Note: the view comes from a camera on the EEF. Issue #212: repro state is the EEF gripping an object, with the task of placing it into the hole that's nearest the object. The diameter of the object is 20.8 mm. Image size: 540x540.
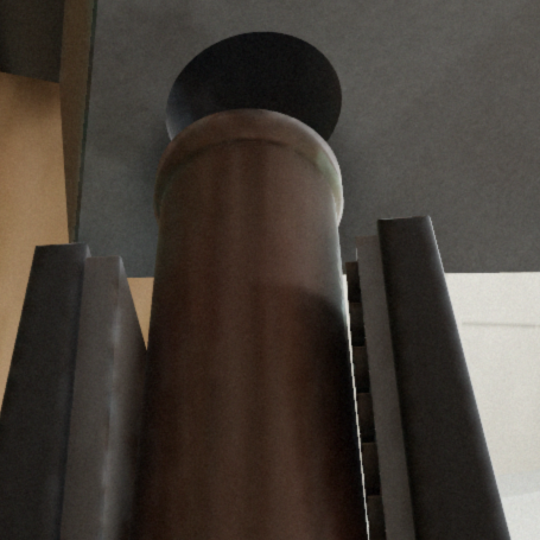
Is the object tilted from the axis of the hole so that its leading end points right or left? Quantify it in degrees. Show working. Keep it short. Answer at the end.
Leading end at [248, 182]
30 mm back along its center line: [248, 391]
If it were straight, that would be at [304, 383]
The difference has a component of 55.8 px left
At about 11.06 px/mm, that's 55.8 / 11.06 = 5.0 mm
Its back end leans asin(5.0 / 30) = 10° that way, so its leading end points right
=> right, 10°
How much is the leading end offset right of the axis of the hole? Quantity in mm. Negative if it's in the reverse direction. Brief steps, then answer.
Leading end at [248, 182], hole at [254, 109]
Gap along the axis ≈ 13.4 mm
Pushed straight in, it lands at [229, 115]
Its miss has a component of 25.5 px left
Scale that way ≈ 8.21 px/mm
Offset = 25.5 / 8.21 = 3.1 mm
=> -3.1
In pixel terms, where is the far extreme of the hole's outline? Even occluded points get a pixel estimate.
[274, 177]
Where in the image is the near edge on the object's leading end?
[226, 107]
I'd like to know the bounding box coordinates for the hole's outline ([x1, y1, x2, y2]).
[166, 31, 341, 182]
